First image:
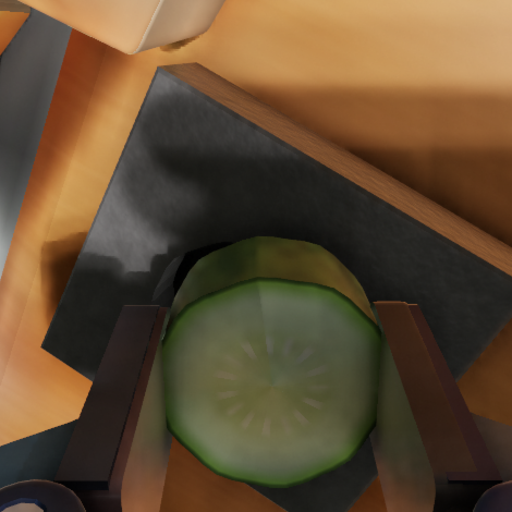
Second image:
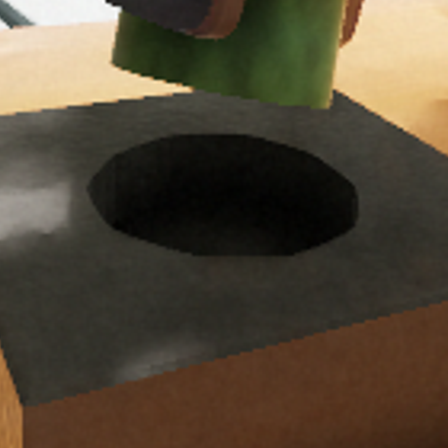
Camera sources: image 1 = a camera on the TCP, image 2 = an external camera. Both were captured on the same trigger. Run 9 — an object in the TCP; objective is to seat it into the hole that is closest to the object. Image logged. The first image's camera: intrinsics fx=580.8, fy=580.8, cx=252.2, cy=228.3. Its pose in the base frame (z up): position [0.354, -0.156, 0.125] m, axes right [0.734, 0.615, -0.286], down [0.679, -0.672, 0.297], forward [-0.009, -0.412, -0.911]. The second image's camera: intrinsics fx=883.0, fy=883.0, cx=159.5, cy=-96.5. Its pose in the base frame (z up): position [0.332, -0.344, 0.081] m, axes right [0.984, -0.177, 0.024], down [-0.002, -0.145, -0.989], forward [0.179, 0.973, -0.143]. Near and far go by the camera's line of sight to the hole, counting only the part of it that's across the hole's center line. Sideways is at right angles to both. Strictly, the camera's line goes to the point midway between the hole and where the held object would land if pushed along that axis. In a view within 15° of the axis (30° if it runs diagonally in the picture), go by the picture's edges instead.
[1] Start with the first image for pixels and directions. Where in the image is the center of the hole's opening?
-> (239, 331)

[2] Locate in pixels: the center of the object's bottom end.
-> (269, 328)

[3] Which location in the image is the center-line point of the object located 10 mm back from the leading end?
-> (270, 354)

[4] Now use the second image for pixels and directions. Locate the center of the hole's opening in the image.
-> (223, 186)

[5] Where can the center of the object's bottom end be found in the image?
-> (220, 82)

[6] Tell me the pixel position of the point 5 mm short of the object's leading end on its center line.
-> (225, 52)

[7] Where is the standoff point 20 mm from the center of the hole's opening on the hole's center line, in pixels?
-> (228, 58)

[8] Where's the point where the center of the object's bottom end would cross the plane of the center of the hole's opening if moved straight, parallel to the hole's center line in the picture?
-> (217, 151)

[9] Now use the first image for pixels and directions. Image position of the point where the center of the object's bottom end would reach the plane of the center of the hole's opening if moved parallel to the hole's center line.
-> (284, 301)

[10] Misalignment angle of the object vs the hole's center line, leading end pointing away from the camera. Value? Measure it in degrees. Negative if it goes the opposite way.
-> +9

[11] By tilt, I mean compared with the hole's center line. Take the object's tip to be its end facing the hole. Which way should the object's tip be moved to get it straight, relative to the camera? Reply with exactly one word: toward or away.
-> toward

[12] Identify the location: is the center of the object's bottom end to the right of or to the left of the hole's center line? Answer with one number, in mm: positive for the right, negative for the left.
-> +4.7

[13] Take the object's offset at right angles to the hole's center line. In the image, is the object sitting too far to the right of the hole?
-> Yes

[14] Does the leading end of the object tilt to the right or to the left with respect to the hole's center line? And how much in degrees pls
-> Left, 13°

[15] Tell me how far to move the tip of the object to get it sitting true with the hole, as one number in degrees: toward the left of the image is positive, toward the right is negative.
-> -13°

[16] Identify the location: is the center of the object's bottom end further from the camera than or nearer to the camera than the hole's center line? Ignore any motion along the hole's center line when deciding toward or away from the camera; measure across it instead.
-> Nearer

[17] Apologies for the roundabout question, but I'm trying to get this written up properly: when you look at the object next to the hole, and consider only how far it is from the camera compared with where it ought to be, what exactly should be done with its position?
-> Move it farther from the camera
